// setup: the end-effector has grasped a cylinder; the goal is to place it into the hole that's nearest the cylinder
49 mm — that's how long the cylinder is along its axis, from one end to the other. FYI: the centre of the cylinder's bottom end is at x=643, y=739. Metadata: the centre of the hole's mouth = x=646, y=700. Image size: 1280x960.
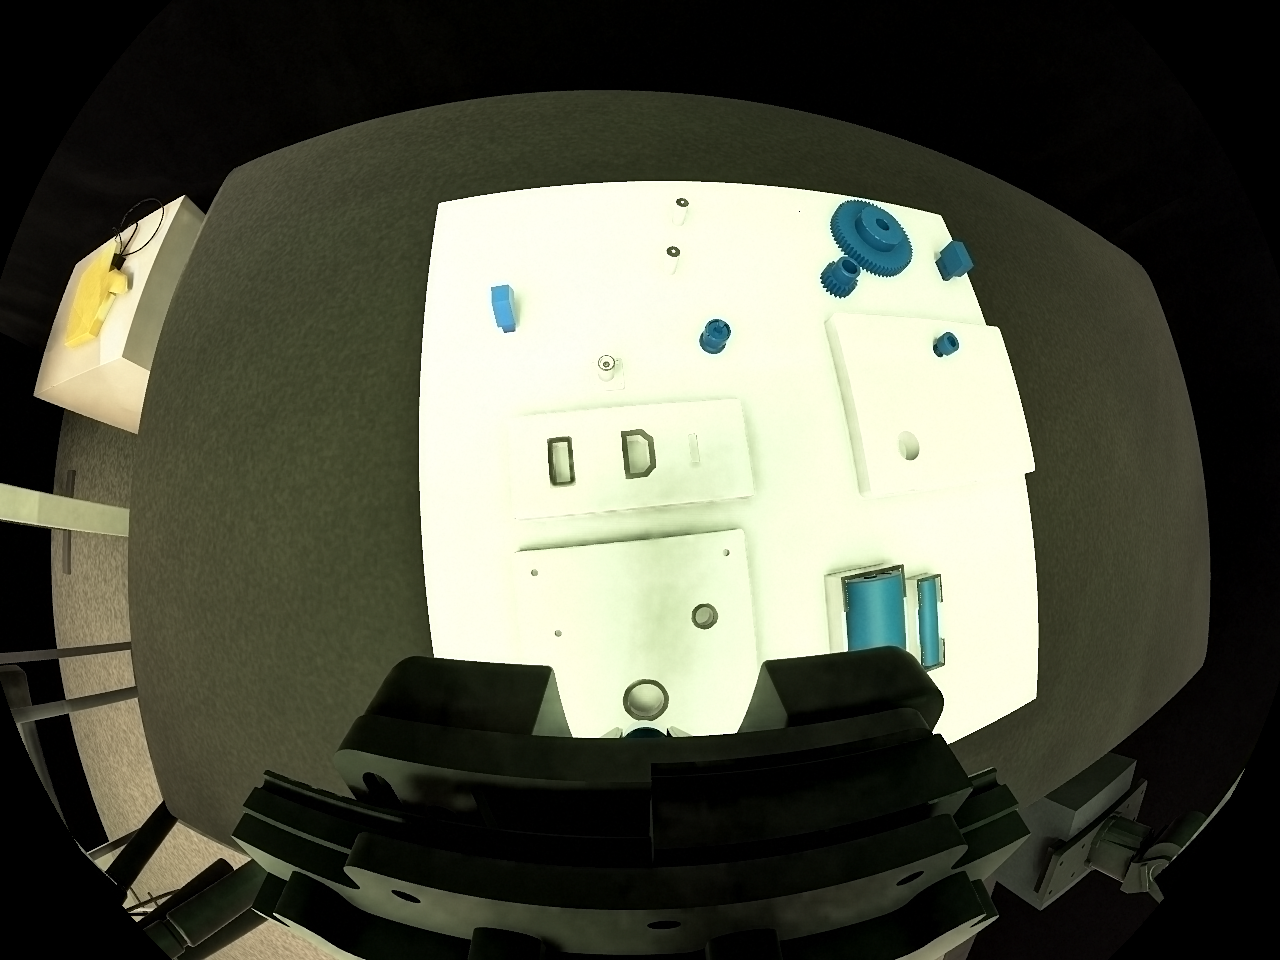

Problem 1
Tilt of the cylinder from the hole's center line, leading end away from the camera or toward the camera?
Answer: Away
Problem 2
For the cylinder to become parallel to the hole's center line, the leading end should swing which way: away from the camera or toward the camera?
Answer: Toward
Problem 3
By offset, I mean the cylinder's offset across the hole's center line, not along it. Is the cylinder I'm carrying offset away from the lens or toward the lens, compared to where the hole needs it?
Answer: It's offset away from the lens.
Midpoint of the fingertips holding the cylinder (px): x=642, y=736
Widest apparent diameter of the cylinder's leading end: 40 px
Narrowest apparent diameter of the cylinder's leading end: 38 px
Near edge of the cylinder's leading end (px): x=638, y=720
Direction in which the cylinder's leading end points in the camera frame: [-0.01, 0.46, 0.89]
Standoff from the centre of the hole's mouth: 35.5 mm
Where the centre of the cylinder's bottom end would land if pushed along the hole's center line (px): x=637, y=711
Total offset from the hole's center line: 6.7 mm
